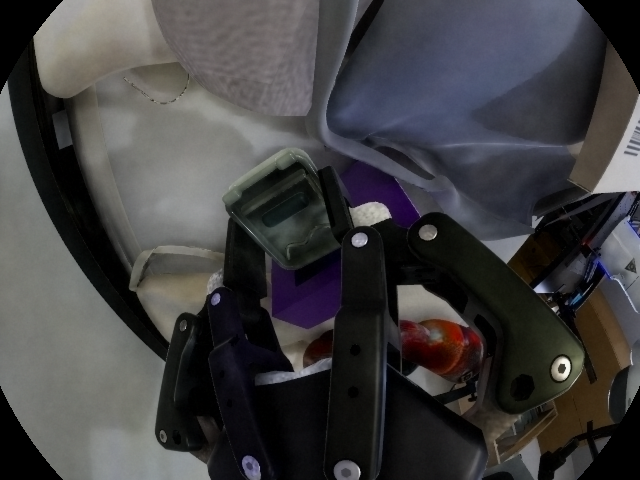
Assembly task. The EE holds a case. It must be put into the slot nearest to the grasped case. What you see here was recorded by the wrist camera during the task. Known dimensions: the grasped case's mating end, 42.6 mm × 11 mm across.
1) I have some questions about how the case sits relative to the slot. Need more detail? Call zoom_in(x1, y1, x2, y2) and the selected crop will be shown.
zoom_in(130, 100, 400, 370)
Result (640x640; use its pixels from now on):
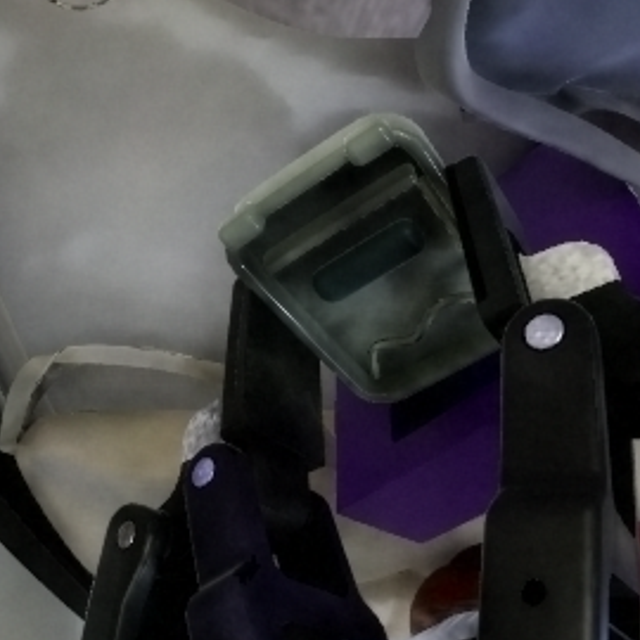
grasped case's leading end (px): (453, 358)
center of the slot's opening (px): (458, 379)
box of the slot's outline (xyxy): [389, 308, 542, 444]
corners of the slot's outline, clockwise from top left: (389, 404), (529, 308), (542, 349), (392, 444)
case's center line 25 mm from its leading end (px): (394, 282)
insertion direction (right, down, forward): [0.65, 0.47, 0.59]
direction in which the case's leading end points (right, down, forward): [0.48, 0.63, 0.61]
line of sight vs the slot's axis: 50.2 deg
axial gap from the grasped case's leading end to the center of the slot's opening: 3.2 mm
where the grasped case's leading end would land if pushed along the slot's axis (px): (462, 364)
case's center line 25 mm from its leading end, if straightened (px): (373, 302)
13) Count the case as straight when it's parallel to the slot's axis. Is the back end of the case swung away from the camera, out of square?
No
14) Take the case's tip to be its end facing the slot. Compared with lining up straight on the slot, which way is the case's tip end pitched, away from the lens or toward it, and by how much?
Away from the lens, 3.3°
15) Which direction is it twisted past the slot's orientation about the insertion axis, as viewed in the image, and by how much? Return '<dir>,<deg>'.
counterclockwise,6.2
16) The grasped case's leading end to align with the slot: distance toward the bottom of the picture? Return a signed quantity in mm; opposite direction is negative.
3.5
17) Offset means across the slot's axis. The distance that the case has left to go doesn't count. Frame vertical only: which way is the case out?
Toward the top
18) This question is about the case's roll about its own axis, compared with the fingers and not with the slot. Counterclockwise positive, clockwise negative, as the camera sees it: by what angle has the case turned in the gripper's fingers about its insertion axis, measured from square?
5.8°
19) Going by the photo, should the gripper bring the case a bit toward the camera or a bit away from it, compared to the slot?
A bit toward the camera, 1.8 mm.
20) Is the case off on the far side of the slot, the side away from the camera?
Yes
